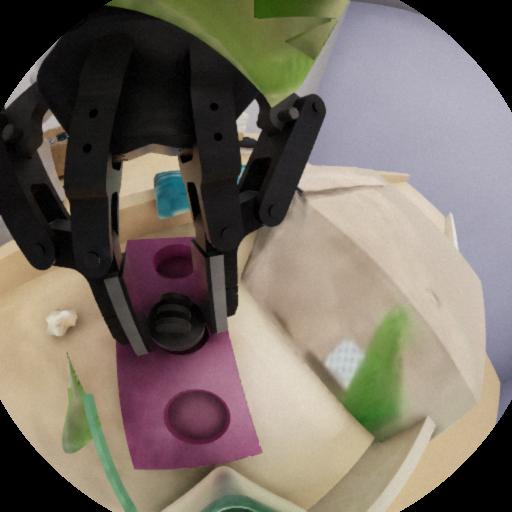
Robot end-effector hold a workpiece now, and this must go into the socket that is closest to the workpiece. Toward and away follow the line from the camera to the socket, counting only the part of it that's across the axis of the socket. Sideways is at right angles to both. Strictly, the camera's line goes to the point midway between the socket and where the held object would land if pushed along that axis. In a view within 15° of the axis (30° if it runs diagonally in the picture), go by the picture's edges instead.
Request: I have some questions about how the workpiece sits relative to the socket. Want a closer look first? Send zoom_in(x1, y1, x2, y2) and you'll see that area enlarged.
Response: zoom_in(120, 250, 240, 370)
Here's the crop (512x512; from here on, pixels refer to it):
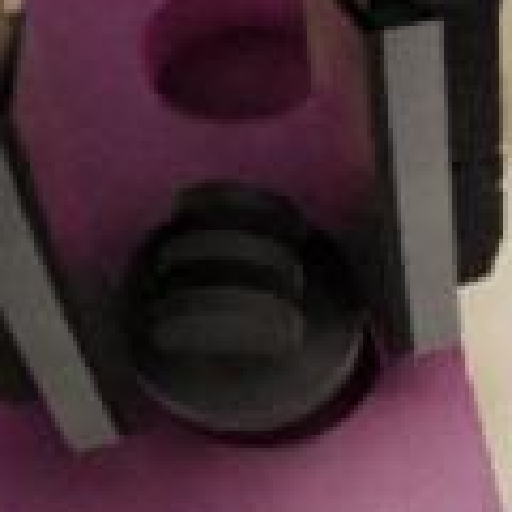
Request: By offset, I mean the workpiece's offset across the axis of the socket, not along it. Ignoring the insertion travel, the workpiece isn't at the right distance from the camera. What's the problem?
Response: It's too far from the camera.
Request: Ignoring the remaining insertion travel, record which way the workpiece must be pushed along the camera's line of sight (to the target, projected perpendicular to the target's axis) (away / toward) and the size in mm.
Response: Toward, 1.0 mm
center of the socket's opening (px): [260, 336]
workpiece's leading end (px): [242, 329]
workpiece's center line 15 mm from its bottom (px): [228, 271]
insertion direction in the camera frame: [-0.24, 0.64, 0.73]
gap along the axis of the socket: 1.3 mm
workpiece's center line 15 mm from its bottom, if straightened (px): [228, 279]
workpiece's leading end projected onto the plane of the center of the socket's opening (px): [243, 332]
